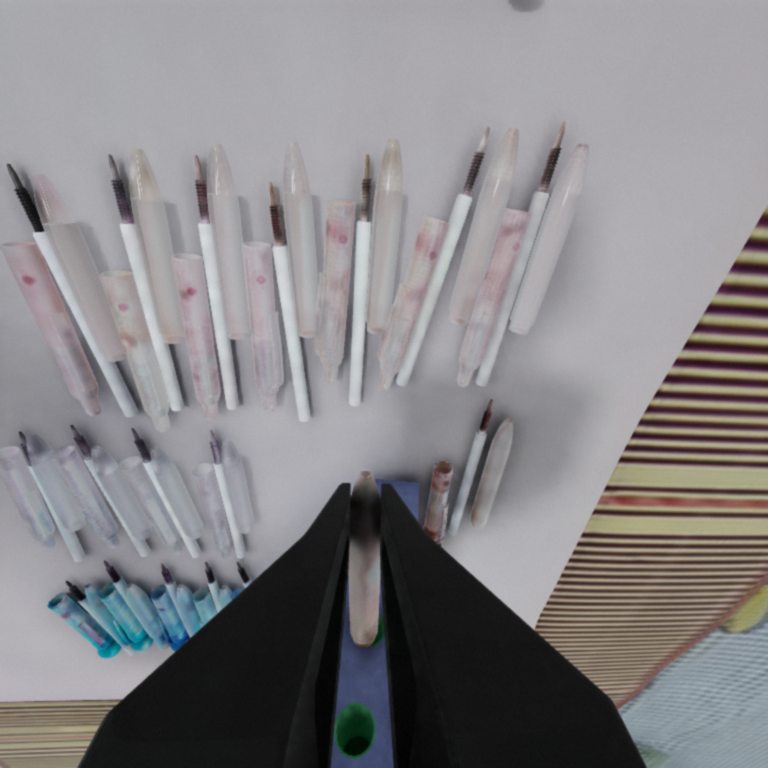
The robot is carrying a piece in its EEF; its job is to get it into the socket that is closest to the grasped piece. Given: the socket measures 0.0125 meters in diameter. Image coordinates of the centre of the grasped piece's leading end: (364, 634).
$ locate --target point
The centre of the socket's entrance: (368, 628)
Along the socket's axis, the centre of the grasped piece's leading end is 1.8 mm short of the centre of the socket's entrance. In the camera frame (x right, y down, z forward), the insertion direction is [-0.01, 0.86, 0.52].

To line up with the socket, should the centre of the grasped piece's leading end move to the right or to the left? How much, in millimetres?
2.0 mm right

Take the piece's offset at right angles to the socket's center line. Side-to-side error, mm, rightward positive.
-2.0 mm

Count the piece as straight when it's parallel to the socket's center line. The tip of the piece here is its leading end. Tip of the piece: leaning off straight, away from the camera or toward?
Toward

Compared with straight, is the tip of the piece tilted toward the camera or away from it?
The tip is tilted 1.9° toward the camera.

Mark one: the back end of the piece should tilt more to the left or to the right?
left

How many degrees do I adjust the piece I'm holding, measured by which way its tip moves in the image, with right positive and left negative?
1.5°

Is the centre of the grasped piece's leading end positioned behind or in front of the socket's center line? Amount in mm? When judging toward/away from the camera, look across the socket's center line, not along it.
3.0 mm in front
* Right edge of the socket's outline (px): (384, 626)
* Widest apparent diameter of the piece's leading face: 25 px
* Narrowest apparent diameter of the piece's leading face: 23 px
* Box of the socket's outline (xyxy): [353, 611, 384, 645]
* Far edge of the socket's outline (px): (368, 611)
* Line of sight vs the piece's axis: 25.6°
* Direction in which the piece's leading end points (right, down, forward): [-0.03, 0.87, 0.49]
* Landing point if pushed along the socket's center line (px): (364, 636)
